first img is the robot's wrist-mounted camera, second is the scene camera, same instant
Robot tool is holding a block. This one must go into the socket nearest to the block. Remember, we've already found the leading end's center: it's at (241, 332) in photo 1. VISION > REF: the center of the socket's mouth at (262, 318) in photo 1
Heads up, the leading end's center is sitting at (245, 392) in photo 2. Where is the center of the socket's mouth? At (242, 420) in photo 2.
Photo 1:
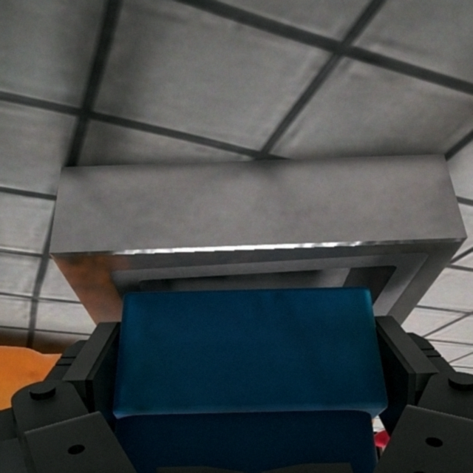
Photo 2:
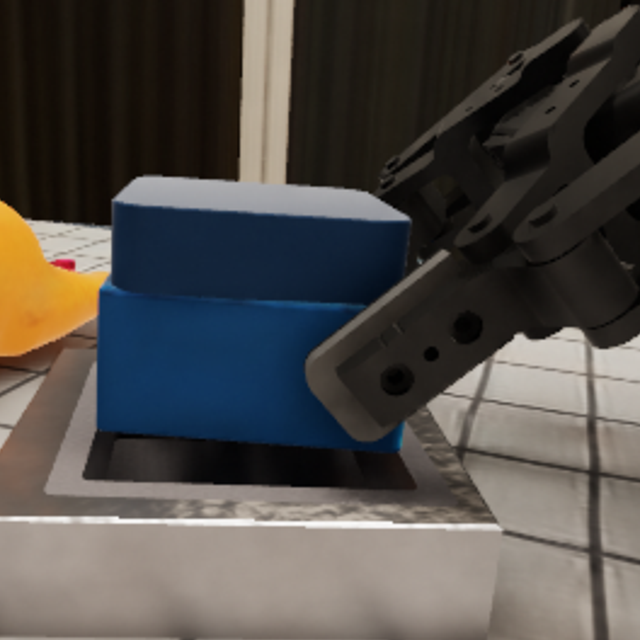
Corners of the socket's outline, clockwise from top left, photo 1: (135, 275), (397, 265), (349, 348), (166, 356)
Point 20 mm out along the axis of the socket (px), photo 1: (266, 381)
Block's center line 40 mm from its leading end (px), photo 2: (256, 234)
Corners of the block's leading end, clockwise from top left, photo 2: (130, 345), (363, 361), (401, 455), (84, 434)
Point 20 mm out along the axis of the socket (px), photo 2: (245, 342)
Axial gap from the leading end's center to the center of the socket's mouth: 5 mm
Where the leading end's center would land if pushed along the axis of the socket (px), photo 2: (244, 409)
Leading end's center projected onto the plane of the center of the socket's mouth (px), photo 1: (241, 318)
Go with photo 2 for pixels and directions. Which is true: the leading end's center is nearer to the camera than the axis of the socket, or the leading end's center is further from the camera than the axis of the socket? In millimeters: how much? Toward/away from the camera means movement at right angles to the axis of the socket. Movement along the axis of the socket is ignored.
Further, 7 mm
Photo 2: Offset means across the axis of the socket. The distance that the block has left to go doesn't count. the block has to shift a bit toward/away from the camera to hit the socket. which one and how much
toward, 7 mm
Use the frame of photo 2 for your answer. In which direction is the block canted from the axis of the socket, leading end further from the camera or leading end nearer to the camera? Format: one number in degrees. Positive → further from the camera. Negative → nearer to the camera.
-1
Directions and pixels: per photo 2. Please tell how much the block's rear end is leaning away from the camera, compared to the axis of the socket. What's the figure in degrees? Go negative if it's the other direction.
1
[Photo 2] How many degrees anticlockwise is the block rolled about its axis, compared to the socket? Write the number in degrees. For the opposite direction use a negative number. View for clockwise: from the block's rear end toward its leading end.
-2
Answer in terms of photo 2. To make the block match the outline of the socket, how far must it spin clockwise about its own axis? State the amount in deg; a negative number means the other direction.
-2
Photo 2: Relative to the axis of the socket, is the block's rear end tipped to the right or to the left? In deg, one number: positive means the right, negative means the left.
2
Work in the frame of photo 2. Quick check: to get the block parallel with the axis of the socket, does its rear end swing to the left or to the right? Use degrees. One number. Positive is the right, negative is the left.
-2
